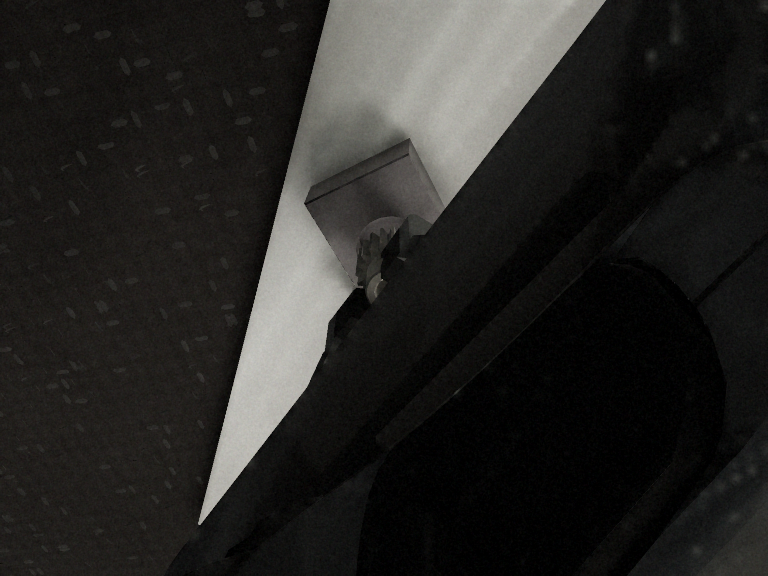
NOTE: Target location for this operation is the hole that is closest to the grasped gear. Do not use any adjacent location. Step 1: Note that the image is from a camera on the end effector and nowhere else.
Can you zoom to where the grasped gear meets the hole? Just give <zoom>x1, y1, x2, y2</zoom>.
<zoom>340, 180, 470, 310</zoom>
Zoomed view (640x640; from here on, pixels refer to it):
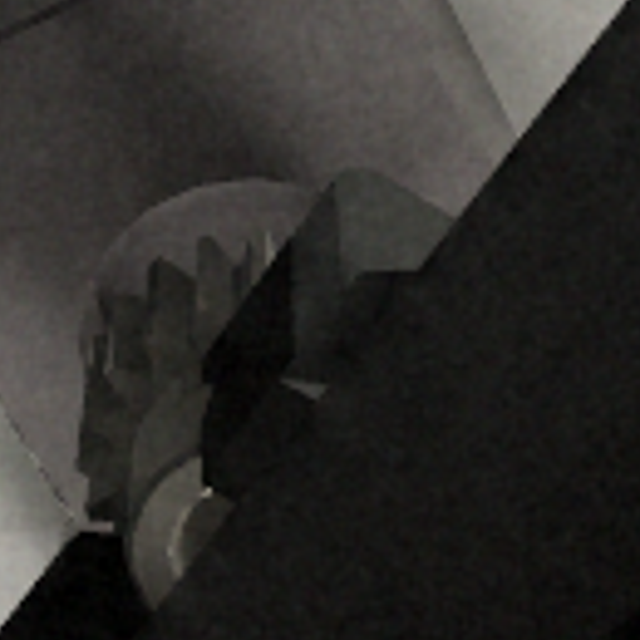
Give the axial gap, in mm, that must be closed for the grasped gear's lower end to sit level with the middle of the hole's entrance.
11 mm
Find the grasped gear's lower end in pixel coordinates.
(260, 387)
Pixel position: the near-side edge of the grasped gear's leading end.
(275, 229)
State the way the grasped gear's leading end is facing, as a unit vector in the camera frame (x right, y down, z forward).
[0.02, -0.51, 0.86]
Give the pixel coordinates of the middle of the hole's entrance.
(256, 343)
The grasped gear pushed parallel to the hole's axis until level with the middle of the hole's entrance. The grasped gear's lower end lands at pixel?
(267, 310)
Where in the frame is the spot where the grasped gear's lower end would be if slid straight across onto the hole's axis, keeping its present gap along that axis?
(249, 422)
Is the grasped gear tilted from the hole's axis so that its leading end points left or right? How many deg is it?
2 degrees left
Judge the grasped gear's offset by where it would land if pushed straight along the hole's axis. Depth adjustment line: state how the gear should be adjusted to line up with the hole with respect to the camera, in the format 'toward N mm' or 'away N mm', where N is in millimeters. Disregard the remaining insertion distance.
away 3 mm
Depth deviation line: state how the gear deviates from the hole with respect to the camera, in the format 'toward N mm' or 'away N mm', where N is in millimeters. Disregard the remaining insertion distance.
toward 3 mm
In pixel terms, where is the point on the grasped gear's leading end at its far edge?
(247, 537)
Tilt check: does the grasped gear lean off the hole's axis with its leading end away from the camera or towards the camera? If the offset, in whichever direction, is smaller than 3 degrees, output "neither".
neither
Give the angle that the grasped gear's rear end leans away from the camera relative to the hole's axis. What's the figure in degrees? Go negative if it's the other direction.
1
